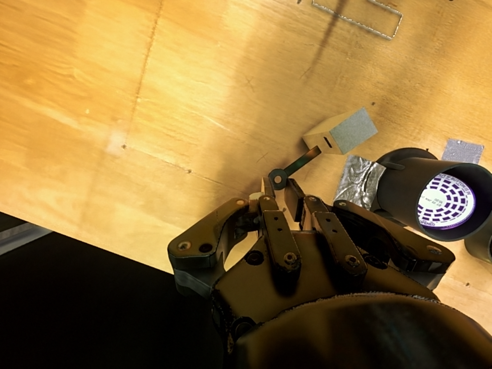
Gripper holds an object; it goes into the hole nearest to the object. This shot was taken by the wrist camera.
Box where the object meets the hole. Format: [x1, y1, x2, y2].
[260, 80, 360, 180]
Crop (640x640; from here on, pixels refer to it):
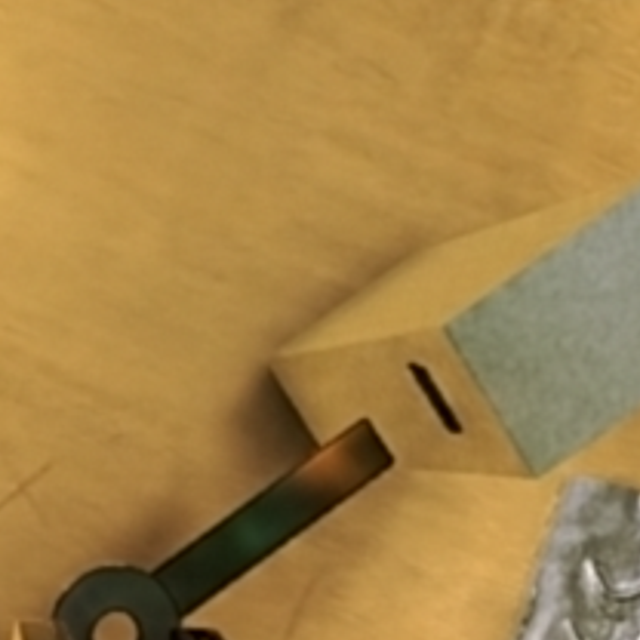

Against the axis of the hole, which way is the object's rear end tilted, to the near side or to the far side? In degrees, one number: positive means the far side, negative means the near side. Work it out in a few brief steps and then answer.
If it were straight, the object would be seen about 73° from end-on
It's seen about 71° from end-on
Its rear end leans 73 - 71 = 2° to the near side, so its leading end points to the far side
So: -2

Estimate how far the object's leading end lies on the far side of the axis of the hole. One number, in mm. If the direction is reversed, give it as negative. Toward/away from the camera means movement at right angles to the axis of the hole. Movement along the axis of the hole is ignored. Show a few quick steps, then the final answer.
Leading end at [382, 438], hole at [435, 398]
Gap along the axis ≈ 12.2 mm
Pushed straight in, it lands at [459, 385]
Its miss has a component of 26.5 px to the near side
Scale that way ≈ 2.7 px/mm
Offset = 26.5 / 2.7 = 9.8 mm
So: -9.8

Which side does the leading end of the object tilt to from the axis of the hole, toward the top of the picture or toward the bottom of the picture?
up

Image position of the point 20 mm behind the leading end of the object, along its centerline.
[263, 526]

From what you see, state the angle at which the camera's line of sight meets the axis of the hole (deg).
71

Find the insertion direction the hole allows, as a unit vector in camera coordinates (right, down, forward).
[0.81, -0.57, -0.11]

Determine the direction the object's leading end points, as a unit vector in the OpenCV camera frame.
[0.80, -0.60, -0.07]

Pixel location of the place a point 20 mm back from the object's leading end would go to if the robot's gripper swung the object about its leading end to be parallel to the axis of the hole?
[259, 523]

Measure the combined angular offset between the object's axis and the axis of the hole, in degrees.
3
